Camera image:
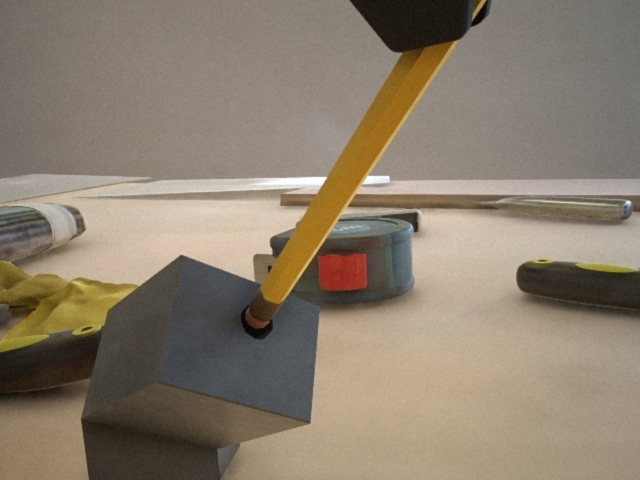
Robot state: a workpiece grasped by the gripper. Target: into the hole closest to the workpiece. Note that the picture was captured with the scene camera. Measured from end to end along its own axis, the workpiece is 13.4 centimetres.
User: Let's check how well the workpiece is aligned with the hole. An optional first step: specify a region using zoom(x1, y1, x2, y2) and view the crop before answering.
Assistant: zoom(180, 240, 330, 390)
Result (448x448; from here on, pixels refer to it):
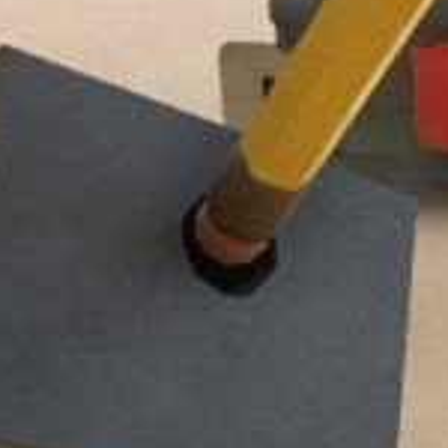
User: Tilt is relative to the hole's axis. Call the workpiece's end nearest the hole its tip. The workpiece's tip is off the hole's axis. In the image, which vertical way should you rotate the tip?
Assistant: Up
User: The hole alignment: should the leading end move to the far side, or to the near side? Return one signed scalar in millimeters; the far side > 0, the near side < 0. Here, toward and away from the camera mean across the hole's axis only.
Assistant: +1
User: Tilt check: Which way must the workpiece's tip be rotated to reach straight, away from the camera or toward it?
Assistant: The tip must be rotated 4° toward the camera.
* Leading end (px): (228, 234)
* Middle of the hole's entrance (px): (230, 242)
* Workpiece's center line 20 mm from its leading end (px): (302, 118)
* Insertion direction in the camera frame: [-0.60, 0.35, 0.72]
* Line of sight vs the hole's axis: 36 degrees
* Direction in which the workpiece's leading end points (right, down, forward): [-0.39, 0.59, 0.71]
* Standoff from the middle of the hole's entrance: 1 mm
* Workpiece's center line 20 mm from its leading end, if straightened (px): (349, 172)
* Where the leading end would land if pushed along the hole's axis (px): (222, 237)
